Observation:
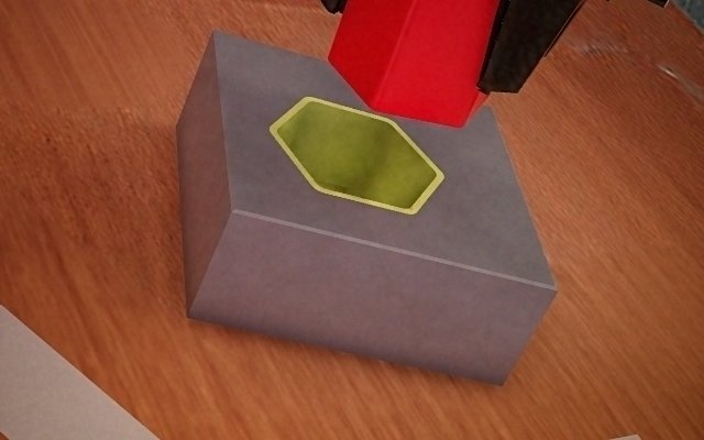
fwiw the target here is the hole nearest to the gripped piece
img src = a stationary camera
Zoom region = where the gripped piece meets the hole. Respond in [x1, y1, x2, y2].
[130, 0, 530, 400]
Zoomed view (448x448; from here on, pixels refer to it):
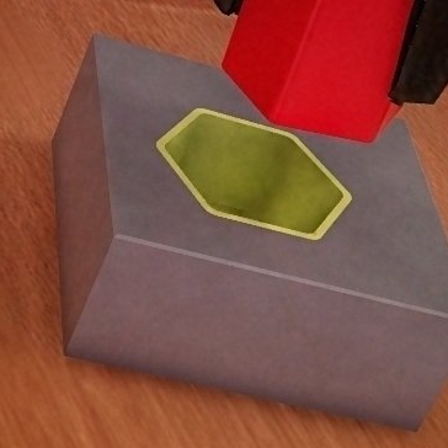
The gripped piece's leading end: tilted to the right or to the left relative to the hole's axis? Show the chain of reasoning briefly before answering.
Leading end at [310, 86]
20 mm back along its center line: [339, 10]
If it were straight, that would be at [346, 11]
The difference has a component of 5.9 px to the left
At about 4.6 px/mm, that's 5.9 / 4.6 = 1.3 mm
Its top leans asin(1.3 / 20) = 4° that way, so its leading end points to the right
Answer: Right
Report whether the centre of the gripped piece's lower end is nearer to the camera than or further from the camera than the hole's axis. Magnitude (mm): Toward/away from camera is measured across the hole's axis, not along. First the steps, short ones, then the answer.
Leading end at [310, 86], hole at [253, 171]
Gap along the axis ≈ 24.2 mm
Pushed straight in, it lands at [270, 172]
Its miss has a component of 6.4 px further from the camera
Scale that way ≈ 2.12 px/mm
Offset = 6.4 / 2.12 = 3.0 mm
Answer: Further, 3.0 mm
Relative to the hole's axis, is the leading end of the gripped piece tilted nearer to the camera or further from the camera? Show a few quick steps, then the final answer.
If it were straight, the gripped piece would be seen about 64° from end-on
It's seen about 62° from end-on
Its top leans 64 - 62 = 2° nearer to the camera, so its leading end points further from the camera
Answer: Further
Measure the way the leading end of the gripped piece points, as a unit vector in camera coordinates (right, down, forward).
[-0.30, 0.77, 0.56]
